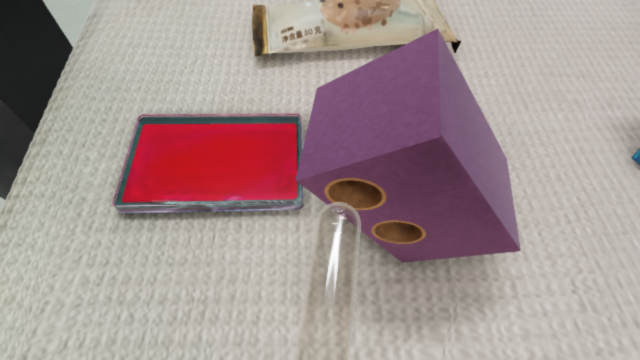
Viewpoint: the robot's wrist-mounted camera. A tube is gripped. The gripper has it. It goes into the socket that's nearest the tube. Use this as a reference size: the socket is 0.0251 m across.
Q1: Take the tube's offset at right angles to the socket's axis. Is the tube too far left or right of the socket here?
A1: left
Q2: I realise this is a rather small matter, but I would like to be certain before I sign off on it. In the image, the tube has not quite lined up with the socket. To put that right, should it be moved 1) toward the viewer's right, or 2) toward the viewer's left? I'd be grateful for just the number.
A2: 1
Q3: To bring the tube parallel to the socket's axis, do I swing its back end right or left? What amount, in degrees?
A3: Left, 1°
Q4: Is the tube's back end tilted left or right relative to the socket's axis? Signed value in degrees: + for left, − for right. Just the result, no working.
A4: -1
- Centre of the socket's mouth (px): (355, 195)
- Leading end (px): (341, 205)
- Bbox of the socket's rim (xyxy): [328, 180, 382, 208]
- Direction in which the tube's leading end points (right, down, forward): [0.14, -0.83, 0.54]
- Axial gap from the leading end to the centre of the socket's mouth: 5.4 mm
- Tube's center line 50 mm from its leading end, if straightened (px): (324, 317)
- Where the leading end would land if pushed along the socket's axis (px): (342, 195)
